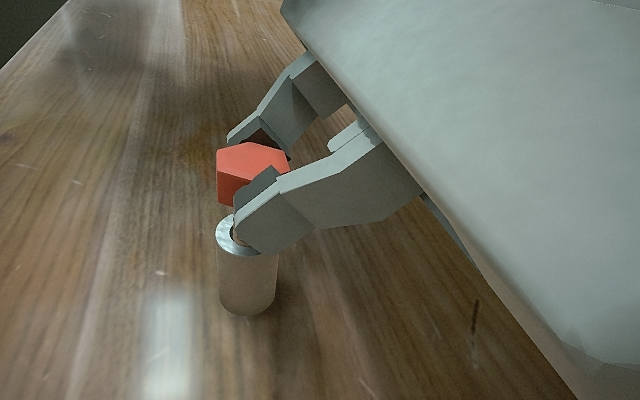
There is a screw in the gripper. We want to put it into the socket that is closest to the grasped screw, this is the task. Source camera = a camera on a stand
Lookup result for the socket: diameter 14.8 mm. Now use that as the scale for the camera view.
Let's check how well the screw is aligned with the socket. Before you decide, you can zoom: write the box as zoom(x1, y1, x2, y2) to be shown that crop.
zoom(120, 130, 300, 310)
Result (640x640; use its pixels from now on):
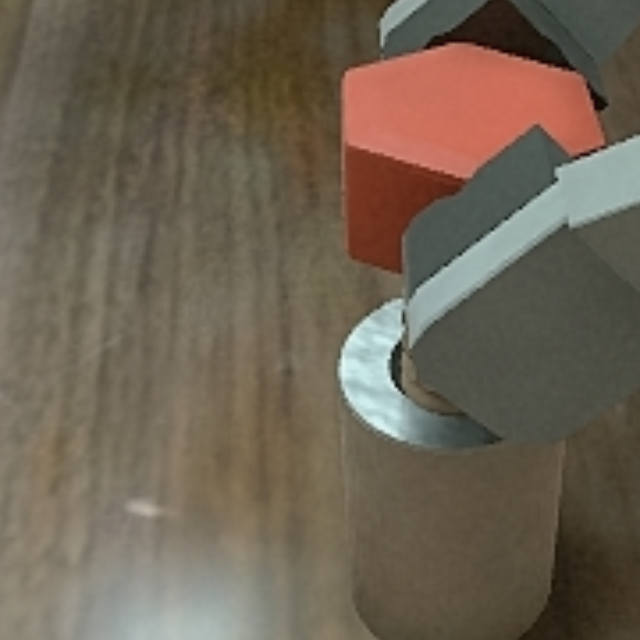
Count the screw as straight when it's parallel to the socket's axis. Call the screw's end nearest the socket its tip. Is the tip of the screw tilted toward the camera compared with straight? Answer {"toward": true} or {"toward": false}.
{"toward": true}
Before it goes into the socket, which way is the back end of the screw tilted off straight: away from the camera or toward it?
The back end is tilted 4° away from the camera.
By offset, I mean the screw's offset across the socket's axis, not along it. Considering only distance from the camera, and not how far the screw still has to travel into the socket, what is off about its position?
It is too close to the camera
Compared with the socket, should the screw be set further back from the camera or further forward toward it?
Further back
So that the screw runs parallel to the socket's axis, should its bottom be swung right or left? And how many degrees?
1° right
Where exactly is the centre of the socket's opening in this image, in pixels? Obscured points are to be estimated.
[456, 363]
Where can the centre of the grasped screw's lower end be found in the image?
[459, 385]
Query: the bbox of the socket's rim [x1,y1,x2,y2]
[388, 317, 523, 412]
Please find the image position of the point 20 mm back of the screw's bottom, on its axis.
[466, 231]
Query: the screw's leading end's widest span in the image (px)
117
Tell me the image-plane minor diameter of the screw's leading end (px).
77
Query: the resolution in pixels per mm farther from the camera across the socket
6.4
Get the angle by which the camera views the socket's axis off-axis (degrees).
45
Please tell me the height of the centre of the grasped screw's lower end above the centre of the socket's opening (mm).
3.0
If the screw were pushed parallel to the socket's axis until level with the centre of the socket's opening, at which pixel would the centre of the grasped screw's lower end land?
[459, 404]
